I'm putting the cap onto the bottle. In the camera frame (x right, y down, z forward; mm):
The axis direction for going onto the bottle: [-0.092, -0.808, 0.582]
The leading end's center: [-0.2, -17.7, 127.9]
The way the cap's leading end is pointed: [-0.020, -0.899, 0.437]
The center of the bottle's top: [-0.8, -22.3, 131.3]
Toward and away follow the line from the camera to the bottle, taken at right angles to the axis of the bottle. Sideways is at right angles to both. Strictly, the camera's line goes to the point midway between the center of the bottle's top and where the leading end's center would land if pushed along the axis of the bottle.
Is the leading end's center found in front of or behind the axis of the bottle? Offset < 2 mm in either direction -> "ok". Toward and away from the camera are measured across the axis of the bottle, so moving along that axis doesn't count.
ok
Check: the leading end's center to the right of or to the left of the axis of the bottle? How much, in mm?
0.1 mm right
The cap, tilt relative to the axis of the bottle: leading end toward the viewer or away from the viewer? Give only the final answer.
toward
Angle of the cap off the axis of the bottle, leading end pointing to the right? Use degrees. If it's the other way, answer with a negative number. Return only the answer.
5
